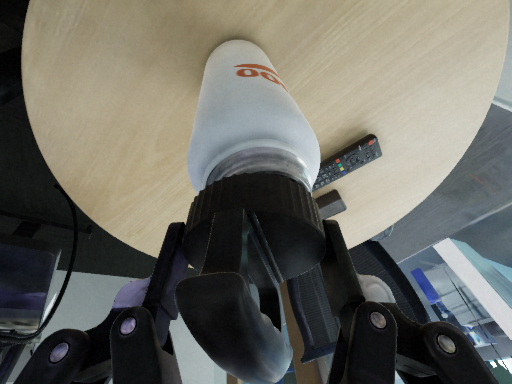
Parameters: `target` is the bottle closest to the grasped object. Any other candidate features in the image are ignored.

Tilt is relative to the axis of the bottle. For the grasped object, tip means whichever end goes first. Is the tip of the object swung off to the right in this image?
Yes.
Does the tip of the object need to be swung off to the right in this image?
No.
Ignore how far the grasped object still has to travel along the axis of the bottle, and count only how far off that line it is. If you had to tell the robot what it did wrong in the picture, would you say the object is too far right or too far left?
I'd say it's too far left.
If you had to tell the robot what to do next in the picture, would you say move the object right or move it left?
I'd say move it right.
